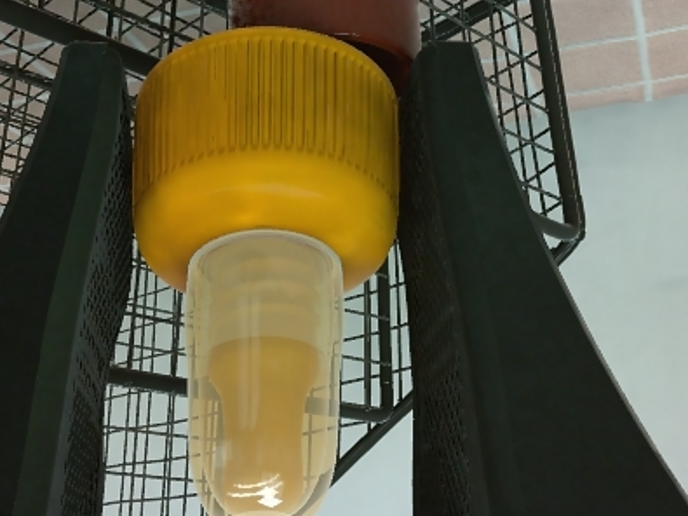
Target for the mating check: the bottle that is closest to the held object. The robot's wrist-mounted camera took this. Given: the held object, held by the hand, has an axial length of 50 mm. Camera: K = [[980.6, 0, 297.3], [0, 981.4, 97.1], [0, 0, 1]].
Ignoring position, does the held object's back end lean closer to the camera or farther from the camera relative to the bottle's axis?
Closer
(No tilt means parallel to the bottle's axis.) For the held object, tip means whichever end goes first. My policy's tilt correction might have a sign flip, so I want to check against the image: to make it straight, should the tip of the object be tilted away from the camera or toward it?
The tip should be tilted toward the camera.
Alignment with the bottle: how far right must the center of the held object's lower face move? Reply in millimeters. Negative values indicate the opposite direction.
7.3
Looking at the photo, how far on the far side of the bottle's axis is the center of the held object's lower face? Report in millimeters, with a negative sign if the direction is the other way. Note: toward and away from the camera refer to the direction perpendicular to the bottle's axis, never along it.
0.4
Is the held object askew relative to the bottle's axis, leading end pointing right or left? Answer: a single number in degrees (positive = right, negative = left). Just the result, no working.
-1
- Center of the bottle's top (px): (325, 81)
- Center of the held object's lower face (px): (267, 114)
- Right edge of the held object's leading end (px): (397, 111)
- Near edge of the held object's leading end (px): (262, 23)
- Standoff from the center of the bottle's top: 4.3 mm
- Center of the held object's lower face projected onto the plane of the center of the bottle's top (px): (267, 83)
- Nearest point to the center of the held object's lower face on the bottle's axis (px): (325, 112)
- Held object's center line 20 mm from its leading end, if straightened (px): (265, 270)
